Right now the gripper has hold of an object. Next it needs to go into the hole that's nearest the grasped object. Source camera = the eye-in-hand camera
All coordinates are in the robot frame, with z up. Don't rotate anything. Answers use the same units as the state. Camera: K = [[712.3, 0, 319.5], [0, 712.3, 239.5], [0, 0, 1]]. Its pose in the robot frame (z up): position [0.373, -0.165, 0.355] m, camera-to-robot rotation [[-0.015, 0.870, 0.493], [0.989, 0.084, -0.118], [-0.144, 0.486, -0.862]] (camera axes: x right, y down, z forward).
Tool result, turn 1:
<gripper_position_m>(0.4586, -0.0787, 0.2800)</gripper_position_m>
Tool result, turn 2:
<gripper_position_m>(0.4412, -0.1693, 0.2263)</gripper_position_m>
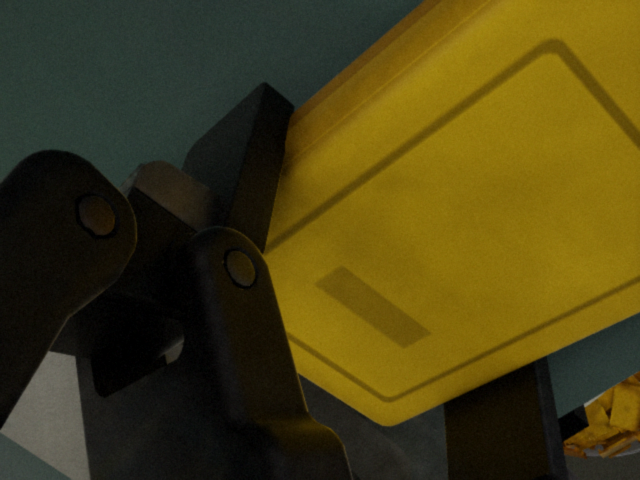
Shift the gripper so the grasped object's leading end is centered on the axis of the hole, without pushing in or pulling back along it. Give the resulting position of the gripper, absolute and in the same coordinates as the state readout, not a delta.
(0.4491, -0.1599, 0.2289)

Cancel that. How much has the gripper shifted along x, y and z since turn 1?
(-0.0174, -0.0906, -0.0537)
